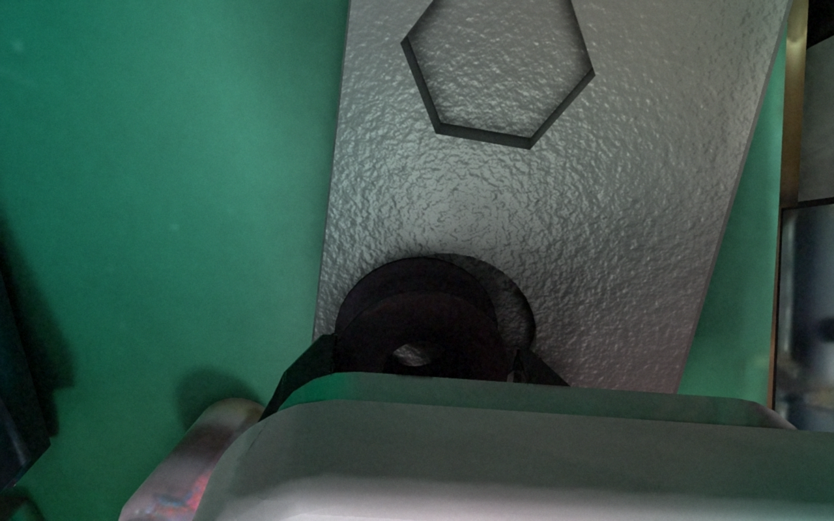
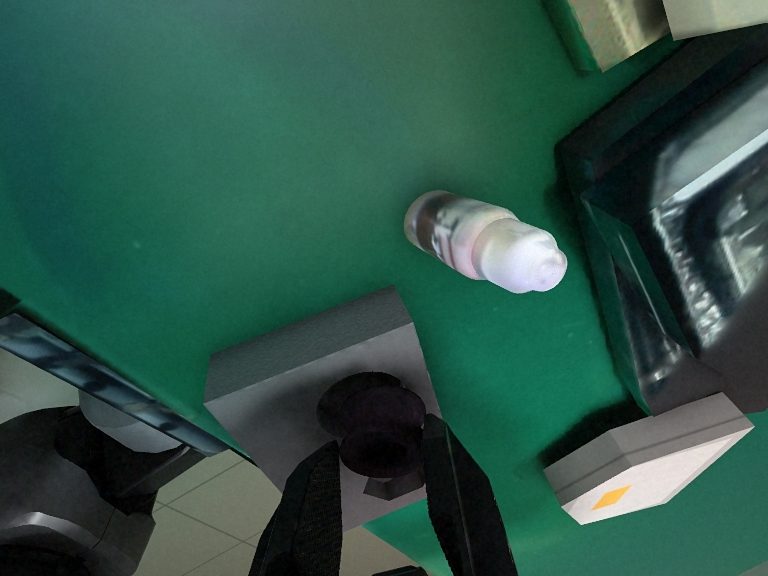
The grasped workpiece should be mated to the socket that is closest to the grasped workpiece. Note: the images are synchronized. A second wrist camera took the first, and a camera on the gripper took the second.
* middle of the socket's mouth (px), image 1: x=448, y=337
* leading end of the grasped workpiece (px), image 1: x=416, y=334
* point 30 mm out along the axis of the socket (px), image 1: x=431, y=413
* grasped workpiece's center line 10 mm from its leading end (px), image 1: x=420, y=359
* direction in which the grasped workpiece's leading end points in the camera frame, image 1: [-0.08, -0.39, 0.92]
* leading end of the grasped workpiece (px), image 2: x=383, y=413
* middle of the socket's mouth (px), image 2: x=363, y=406
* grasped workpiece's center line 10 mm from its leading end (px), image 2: x=384, y=437
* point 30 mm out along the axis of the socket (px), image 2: x=382, y=477
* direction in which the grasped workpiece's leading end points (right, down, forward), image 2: [-0.05, -0.60, 0.80]
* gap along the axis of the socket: 5 mm
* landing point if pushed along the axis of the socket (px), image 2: x=379, y=403
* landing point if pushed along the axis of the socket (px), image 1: x=419, y=323
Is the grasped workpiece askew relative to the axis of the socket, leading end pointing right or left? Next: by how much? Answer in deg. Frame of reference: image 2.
11.9° right
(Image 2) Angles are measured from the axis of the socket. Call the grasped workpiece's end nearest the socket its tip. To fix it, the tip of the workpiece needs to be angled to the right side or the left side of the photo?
It needs to be angled to the left side.
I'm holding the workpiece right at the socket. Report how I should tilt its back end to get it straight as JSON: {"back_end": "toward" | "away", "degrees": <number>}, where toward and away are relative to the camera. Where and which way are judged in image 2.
{"back_end": "toward", "degrees": 1.5}
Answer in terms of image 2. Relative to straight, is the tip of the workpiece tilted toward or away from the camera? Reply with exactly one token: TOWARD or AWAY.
TOWARD
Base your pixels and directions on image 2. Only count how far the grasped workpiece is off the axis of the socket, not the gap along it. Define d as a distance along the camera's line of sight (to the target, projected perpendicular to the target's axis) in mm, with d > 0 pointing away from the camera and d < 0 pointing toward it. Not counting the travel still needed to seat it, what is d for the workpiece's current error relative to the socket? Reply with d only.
1
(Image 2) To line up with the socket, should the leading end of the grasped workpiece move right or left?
left
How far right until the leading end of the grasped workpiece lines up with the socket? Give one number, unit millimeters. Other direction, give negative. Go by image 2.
-7
